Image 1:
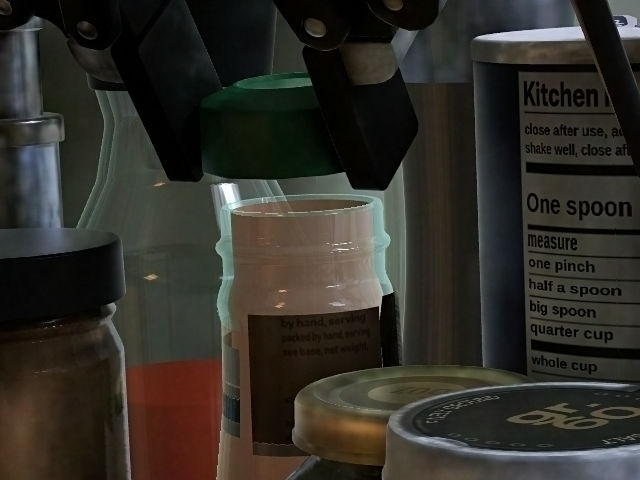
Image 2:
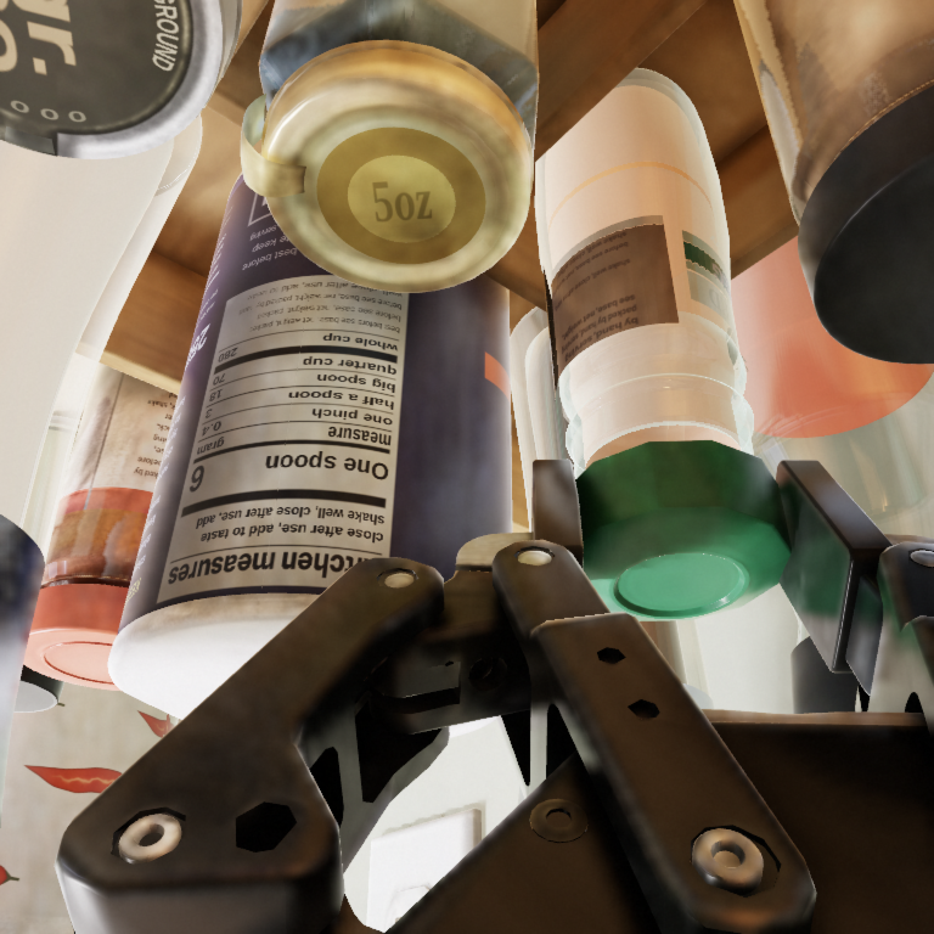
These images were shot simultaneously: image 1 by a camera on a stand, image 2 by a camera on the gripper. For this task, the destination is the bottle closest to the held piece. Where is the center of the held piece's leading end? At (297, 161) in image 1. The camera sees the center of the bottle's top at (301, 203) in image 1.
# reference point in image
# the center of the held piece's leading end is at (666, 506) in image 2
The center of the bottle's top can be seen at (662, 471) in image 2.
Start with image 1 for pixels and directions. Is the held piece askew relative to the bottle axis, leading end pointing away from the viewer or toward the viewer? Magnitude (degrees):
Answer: Away, 4°

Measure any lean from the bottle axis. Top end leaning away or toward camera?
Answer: toward

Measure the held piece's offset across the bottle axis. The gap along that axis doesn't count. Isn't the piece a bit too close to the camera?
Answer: Yes

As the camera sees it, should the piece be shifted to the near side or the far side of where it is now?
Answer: the far side

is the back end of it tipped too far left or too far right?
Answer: left

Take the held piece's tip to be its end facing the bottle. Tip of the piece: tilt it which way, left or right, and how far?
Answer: 2° to the left

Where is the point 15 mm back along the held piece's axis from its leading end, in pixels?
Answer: (291, 91)

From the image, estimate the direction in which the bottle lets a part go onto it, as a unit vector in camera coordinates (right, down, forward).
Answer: [0.04, 0.99, 0.13]

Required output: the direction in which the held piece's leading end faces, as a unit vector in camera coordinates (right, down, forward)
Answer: [0.08, 0.98, 0.21]

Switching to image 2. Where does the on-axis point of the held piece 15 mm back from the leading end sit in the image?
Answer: (676, 574)

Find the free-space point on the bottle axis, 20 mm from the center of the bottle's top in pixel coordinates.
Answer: (674, 562)

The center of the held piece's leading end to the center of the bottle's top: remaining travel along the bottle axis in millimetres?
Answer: 9.1 mm

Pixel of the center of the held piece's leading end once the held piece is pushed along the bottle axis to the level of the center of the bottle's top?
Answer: (661, 466)

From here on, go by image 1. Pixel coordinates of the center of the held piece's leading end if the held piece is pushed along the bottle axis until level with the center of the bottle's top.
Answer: (298, 204)
